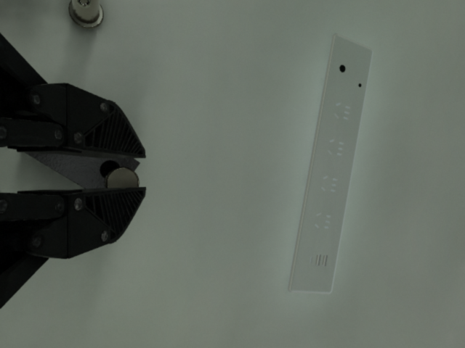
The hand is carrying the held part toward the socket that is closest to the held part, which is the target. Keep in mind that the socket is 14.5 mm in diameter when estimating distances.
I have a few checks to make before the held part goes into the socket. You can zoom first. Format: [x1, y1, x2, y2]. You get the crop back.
[60, 140, 160, 240]
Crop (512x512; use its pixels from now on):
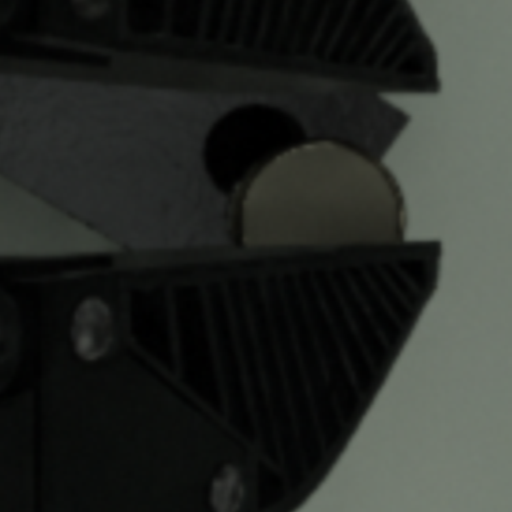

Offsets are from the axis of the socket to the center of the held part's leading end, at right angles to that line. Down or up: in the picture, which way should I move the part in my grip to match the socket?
up

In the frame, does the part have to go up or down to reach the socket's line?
It has to go up in the frame.

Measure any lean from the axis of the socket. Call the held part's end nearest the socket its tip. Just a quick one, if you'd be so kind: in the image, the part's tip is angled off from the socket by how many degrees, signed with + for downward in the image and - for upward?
+3°

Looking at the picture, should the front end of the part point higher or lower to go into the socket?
higher
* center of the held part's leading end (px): [275, 215]
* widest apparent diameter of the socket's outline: 108 px
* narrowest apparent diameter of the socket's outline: 100 px
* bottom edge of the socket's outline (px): [258, 204]
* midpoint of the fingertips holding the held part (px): [337, 218]
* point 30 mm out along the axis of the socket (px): [268, 162]
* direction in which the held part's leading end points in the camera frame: [-0.40, 0.02, 0.91]
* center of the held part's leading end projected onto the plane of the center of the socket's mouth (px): [274, 214]
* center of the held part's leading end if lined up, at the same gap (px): [258, 155]
